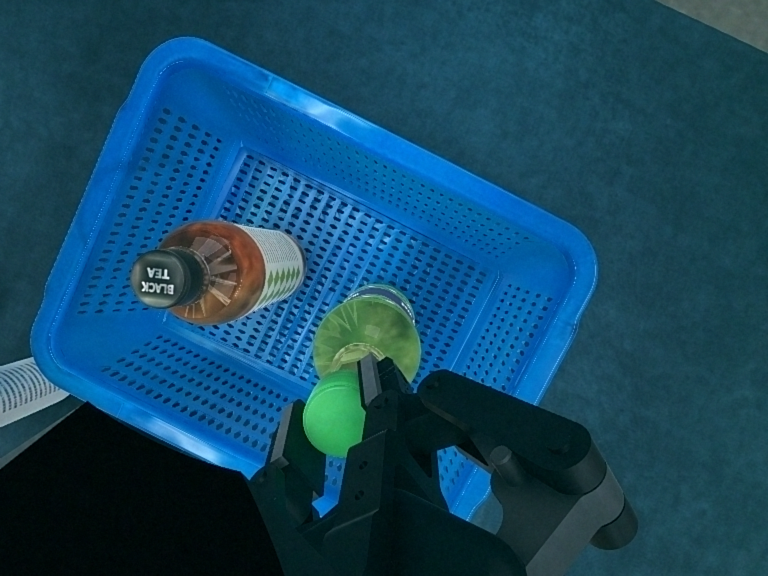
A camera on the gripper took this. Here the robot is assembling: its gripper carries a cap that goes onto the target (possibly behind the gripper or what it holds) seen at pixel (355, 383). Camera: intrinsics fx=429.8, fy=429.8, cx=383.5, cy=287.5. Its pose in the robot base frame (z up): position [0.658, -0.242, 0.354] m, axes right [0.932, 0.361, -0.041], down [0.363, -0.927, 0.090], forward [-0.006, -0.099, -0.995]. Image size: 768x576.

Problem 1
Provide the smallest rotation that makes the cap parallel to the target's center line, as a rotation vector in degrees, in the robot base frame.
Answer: [1, 0, 0]
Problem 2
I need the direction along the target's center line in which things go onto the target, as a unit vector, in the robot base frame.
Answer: [0.00, 0.00, -1.00]
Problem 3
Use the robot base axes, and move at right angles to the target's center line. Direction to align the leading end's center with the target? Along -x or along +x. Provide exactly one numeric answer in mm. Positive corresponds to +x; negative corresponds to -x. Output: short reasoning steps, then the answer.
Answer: Move right ≈ 0.7 mm, along [1.00, 0.04, 0.00]
Move farther from the camera ≈ -2.7 mm, along [0.04, -1.00, 0.00]
x: 0.7 × 1.0 + -2.7 × 0.04 = 0.6 mm
Answer: 0.6
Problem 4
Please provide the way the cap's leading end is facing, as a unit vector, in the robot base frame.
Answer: [0.01, -0.01, -1.00]
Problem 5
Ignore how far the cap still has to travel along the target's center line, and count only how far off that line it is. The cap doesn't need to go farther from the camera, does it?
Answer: No, it doesn't.
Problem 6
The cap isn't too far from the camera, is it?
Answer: Yes, it is.
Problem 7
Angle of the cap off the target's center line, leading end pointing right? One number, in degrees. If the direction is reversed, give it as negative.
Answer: 0
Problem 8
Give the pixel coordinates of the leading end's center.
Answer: x=346, y=405
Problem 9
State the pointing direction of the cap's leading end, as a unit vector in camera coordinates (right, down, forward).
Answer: [0.04, -0.07, 1.00]
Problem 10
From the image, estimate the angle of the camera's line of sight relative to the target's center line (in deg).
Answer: 19°
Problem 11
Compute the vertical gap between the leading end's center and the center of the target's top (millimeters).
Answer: 22.2 mm
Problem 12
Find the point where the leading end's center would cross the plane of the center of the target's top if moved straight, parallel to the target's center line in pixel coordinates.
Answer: x=352, y=388
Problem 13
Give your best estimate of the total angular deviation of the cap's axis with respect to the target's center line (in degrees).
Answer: 1°
